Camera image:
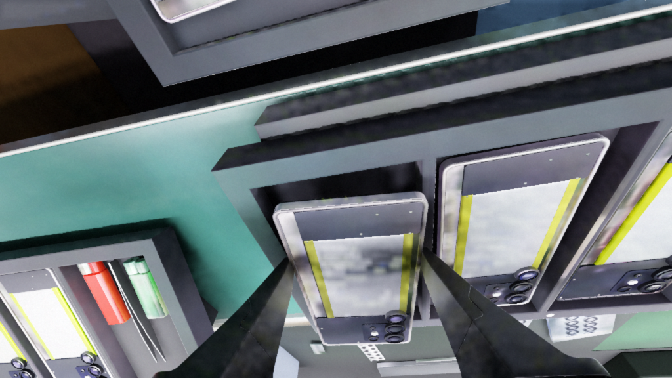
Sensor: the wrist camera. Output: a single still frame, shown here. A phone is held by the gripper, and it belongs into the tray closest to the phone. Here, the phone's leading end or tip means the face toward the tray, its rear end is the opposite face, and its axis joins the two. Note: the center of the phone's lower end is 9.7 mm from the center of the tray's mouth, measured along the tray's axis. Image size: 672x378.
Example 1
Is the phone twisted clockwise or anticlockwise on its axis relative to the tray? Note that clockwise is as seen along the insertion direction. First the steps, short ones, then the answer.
Across its leading end, its midline runs from (306, 289) to (413, 284)
Matched to the tray, that would run from (307, 292) to (413, 281)
So it's rolled about 5° clockwise
=> Clockwise

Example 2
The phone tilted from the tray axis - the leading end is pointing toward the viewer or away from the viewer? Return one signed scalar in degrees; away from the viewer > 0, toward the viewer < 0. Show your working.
If it were straight, the phone would be seen about 61° from end-on
It's seen about 59° from end-on
Its rear end leans 61 - 59 = 2° toward the viewer, so its leading end points away from the viewer
=> 2

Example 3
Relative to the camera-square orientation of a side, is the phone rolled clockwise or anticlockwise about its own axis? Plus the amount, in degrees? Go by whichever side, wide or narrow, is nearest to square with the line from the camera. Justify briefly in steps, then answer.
Across its leading end, its midline runs from (306, 289) to (413, 284)
Square to the camera, that would run from (305, 288) to (413, 285)
So it's rolled about 2° anticlockwise
=> Anticlockwise, 2 degrees

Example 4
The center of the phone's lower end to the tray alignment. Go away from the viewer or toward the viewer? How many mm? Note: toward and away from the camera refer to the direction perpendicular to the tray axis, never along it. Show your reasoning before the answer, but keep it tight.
Leading end at (358, 287), tray at (358, 272)
Gap along the axis ≈ 9.7 mm
Pushed straight in, it lands at (358, 274)
Its miss has a component of 2.9 px away from the viewer
Scale that way ≈ 0.76 px/mm
Offset = 2.9 / 0.76 = 3.8 mm
=> Toward, 3.8 mm

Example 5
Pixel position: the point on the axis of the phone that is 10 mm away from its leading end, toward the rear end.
(359, 300)

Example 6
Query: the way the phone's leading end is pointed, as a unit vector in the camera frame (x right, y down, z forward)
[0.02, -0.60, 0.80]

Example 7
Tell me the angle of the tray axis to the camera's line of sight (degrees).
58 degrees
